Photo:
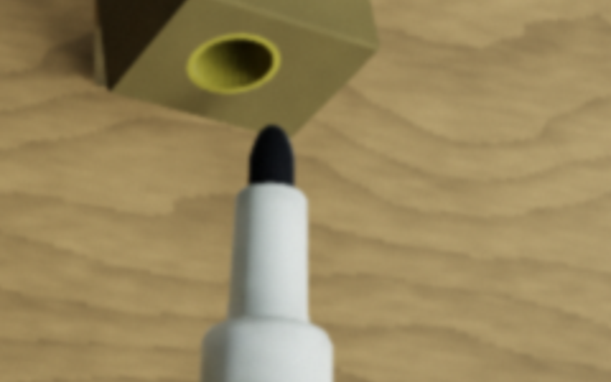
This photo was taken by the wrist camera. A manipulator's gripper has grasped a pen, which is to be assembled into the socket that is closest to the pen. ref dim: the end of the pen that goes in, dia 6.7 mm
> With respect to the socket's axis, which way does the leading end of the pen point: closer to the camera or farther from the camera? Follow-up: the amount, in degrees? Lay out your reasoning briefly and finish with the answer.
If it were straight, the pen would be seen about 55° from end-on
It's seen about 65° from end-on
Its tail end leans 65 - 55 = 10° farther from the camera, so its leading end points closer to the camera
Answer: closer, 10°

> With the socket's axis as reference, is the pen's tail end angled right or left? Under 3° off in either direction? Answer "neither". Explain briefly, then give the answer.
Leading end at (272, 126)
20 mm back along its center line: (266, 333)
If it were straight, that would be at (304, 313)
The difference has a component of 39.9 px left
At about 11.49 px/mm, that's 39.9 / 11.49 = 3.5 mm
Its tail end leans asin(3.5 / 20) = 10° that way, so its leading end points right
Answer: left
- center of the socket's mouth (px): (233, 64)
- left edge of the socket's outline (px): (194, 70)
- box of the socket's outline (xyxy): [194, 38, 273, 88]
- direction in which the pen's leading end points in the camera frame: [0.02, -0.94, 0.34]
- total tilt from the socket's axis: 14°
